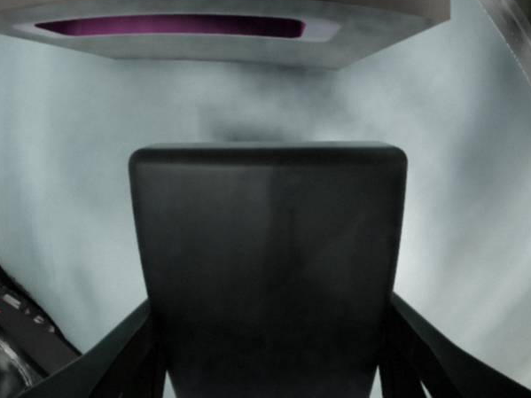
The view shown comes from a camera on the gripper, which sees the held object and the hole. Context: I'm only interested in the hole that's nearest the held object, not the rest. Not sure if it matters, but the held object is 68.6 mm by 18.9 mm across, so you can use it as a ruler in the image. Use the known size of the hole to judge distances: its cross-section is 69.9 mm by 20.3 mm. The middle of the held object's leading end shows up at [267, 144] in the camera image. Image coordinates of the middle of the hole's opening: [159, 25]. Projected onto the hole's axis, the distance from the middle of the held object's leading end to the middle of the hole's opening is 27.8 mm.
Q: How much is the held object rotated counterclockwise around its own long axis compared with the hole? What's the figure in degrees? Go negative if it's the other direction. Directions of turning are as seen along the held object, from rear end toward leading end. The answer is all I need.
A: 0

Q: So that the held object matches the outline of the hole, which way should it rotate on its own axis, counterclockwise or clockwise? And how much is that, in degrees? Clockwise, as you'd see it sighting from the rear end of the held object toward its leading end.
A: 0°

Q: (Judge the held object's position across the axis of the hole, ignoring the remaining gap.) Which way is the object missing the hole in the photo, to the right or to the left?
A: It's missing it to the right.

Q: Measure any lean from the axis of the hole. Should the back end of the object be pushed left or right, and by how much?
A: Left, 5°
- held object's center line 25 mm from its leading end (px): [268, 237]
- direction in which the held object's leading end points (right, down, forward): [-0.01, -0.99, -0.13]
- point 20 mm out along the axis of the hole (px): [152, 106]
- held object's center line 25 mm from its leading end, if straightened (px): [260, 237]
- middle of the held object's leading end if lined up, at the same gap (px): [151, 137]
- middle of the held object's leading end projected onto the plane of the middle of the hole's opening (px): [275, 32]
